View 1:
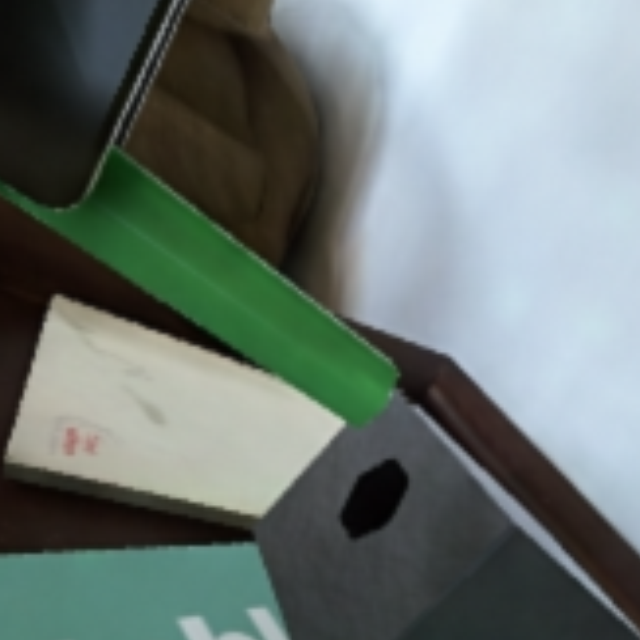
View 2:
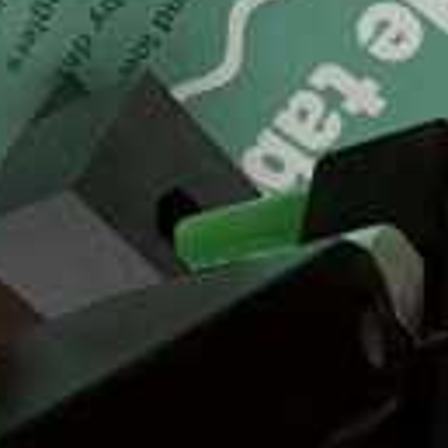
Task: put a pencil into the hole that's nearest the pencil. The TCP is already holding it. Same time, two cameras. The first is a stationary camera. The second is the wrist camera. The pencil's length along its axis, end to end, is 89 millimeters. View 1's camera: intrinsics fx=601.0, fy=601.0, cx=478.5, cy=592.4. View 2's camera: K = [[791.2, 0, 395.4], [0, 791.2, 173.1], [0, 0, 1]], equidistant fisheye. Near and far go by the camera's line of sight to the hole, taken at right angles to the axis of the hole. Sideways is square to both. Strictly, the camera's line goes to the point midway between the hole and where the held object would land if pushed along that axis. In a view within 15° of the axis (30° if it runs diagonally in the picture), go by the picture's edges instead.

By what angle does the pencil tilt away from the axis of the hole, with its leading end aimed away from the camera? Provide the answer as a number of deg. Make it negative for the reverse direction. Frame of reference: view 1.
-7

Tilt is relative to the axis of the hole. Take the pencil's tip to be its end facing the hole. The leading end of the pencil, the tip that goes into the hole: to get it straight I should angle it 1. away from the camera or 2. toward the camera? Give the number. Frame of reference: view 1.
1
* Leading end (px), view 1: (375, 395)

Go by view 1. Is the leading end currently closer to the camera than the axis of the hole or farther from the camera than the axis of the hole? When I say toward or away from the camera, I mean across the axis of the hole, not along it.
Closer
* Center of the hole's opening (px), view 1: (373, 498)

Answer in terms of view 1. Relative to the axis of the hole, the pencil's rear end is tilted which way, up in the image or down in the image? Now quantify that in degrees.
6° down

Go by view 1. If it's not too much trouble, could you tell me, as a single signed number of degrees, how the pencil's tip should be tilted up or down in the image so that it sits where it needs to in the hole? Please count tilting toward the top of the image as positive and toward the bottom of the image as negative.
-6°
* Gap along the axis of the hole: 11.4 mm
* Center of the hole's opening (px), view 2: (179, 220)
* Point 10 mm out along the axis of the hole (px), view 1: (316, 457)
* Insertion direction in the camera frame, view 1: [0.56, 0.39, 0.73]

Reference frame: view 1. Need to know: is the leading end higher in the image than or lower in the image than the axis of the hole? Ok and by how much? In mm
9.9 mm higher

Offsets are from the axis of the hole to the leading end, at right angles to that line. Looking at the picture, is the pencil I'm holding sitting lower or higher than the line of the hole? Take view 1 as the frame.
higher
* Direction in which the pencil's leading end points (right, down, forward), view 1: [0.68, 0.36, 0.63]
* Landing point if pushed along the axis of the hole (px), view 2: (147, 254)
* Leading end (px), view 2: (189, 243)
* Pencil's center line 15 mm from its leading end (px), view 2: (262, 225)
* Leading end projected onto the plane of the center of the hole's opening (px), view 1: (436, 451)
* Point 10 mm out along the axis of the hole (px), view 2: (216, 209)
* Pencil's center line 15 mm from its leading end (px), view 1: (253, 308)
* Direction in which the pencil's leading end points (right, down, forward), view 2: [-0.90, 0.23, 0.36]
